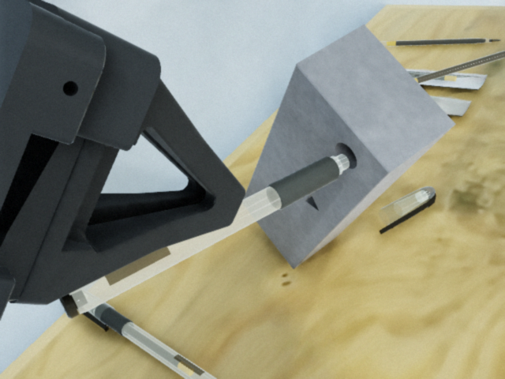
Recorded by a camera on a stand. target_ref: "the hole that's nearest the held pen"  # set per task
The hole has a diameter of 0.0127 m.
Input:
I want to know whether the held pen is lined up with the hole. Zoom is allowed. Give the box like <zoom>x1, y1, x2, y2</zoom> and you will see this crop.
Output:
<zoom>270, 110, 410, 250</zoom>
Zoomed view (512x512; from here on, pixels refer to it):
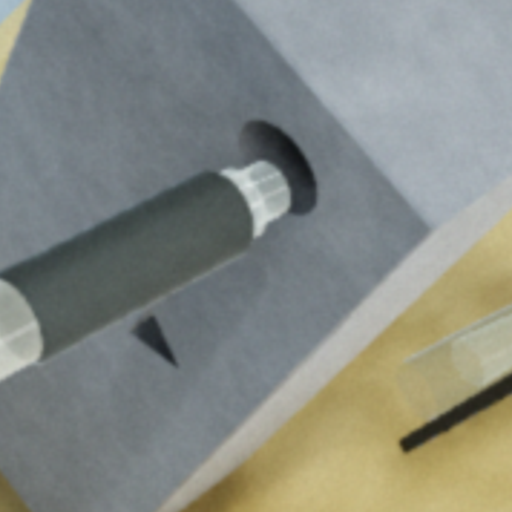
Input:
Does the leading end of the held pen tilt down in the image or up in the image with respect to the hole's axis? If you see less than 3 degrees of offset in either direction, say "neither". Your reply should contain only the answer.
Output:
Down
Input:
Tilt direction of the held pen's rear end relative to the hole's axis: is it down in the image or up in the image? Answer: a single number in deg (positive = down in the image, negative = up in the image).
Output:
-6
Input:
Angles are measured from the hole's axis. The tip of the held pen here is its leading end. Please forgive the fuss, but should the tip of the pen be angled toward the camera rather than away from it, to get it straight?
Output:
Yes
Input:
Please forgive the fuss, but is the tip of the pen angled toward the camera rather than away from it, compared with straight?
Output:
No
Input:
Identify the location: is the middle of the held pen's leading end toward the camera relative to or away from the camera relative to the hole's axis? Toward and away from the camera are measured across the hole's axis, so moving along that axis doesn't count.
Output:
Toward
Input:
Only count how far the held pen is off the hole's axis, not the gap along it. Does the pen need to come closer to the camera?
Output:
No.
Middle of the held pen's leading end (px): (270, 187)
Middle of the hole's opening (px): (277, 167)
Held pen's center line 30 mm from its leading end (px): (65, 294)
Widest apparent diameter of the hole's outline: 110 px
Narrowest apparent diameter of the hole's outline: 57 px
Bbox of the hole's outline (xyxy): [238, 119, 317, 215]
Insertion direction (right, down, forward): [0.78, -0.52, 0.34]
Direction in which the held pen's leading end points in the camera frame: [0.81, -0.41, 0.42]
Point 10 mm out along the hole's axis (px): (214, 211)
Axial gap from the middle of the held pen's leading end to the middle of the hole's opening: 2.9 mm
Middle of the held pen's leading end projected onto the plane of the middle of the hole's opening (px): (288, 175)
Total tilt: 8 degrees
